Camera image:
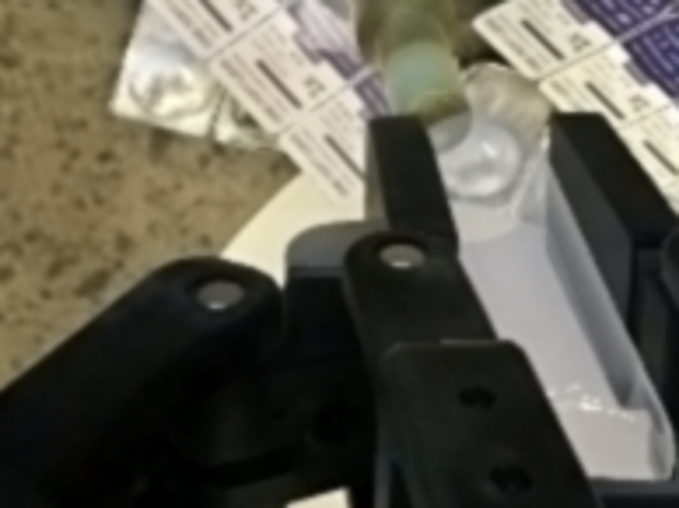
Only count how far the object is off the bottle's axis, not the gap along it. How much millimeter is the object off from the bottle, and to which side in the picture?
3.1 mm to the right
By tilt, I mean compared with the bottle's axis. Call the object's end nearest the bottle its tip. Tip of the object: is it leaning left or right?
Left.
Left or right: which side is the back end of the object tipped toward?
Right
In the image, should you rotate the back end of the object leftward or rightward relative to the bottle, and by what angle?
Leftward, 1.6°
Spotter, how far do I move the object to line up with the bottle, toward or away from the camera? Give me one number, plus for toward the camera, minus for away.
-2.0 mm
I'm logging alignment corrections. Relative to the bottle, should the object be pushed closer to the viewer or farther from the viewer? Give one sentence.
It should be pushed farther from the viewer.
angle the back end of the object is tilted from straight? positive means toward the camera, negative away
+4.7°
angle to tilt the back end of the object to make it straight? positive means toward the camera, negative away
-4.7°
